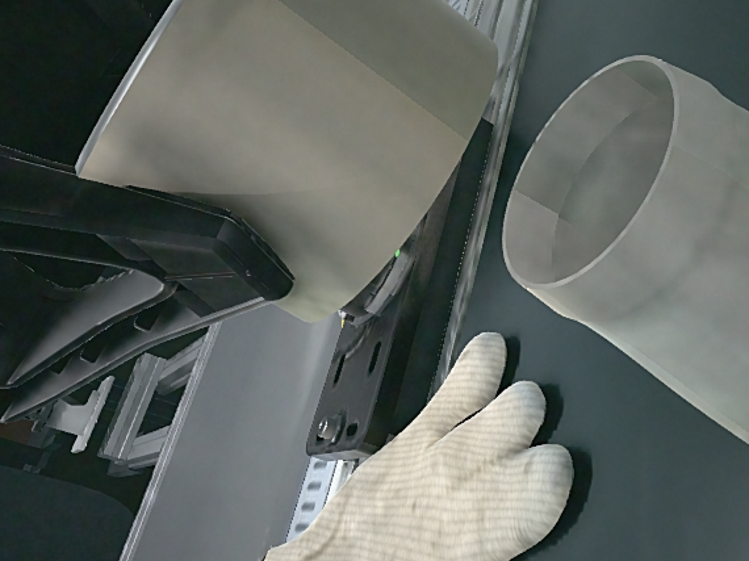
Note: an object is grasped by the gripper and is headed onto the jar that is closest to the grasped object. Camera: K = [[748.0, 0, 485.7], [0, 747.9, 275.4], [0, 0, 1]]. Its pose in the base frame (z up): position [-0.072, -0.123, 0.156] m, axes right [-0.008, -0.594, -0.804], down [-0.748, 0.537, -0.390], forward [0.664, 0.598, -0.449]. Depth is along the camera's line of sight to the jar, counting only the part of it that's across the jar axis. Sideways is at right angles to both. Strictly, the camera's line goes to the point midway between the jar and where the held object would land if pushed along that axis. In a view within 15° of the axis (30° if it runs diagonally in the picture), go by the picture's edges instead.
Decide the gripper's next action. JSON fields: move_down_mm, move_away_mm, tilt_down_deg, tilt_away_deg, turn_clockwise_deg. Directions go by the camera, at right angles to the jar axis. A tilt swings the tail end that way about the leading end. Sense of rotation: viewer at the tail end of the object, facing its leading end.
{"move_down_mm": -16.0, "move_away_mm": 9.1, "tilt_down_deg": 6, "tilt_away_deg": -4, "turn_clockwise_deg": 0}
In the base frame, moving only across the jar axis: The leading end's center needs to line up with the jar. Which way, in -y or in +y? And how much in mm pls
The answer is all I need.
8 mm -y
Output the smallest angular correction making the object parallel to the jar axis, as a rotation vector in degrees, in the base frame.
[-3, -7, 0]
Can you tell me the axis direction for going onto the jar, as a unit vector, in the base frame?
[0.00, 0.00, -1.00]
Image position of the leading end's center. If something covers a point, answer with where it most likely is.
[390, 177]
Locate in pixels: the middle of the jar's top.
[580, 170]
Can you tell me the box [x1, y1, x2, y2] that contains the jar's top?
[502, 54, 681, 291]
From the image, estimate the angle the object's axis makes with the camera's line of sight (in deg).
76
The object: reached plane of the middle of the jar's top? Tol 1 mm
no
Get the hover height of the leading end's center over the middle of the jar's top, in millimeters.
33
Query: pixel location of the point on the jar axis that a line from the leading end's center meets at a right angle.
[425, 76]
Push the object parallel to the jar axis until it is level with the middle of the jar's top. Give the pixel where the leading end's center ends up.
[557, 263]
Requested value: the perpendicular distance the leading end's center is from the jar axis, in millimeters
18
